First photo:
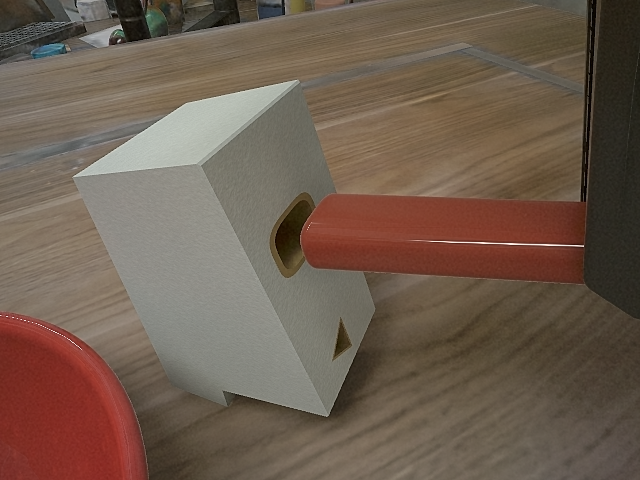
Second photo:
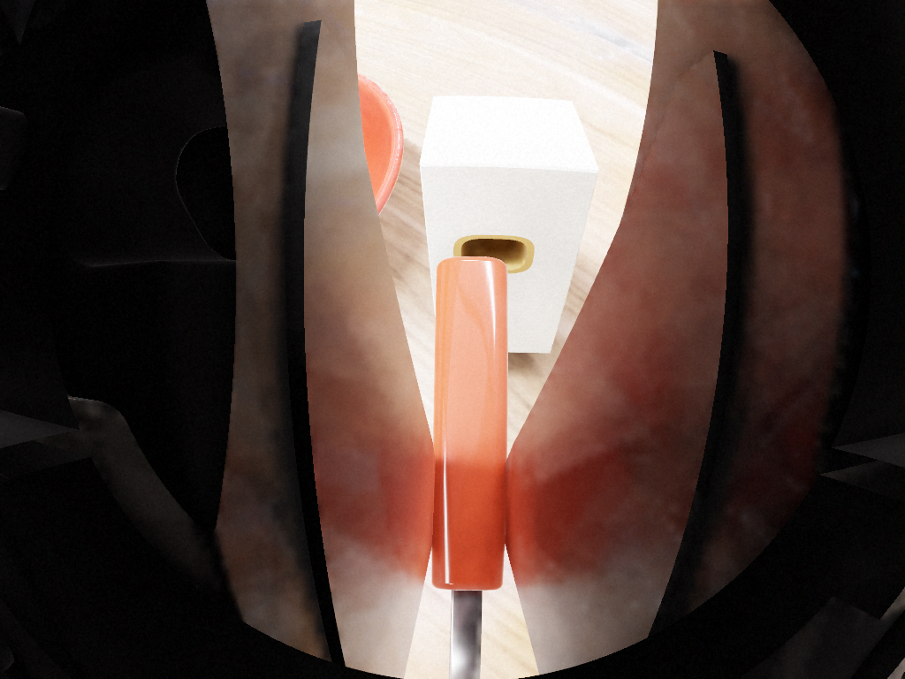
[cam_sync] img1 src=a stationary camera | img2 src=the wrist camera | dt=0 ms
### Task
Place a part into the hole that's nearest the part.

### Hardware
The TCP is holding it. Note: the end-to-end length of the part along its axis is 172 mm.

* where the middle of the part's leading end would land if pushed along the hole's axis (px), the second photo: (472, 239)
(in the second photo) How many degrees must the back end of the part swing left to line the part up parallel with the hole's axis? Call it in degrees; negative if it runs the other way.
1
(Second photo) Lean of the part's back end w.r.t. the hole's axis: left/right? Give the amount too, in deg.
right, 1°
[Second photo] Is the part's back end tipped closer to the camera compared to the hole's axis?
no
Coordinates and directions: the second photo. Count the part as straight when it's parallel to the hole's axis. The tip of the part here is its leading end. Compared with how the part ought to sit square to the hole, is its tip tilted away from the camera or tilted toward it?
Toward it
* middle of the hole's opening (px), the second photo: (493, 255)
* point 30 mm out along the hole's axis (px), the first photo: (398, 234)
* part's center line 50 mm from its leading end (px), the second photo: (470, 432)
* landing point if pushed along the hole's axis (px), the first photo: (277, 229)
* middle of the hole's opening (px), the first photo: (297, 233)
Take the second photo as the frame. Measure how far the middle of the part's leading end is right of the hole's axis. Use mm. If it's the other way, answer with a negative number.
-6.7
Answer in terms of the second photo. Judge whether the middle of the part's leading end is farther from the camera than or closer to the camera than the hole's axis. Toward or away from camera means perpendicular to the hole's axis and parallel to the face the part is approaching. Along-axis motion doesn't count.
closer
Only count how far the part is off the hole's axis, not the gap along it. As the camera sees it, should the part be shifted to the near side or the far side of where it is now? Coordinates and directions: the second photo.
the far side
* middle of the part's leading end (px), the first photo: (312, 229)
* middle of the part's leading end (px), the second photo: (471, 264)
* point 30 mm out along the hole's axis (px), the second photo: (494, 332)
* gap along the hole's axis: 10.9 mm
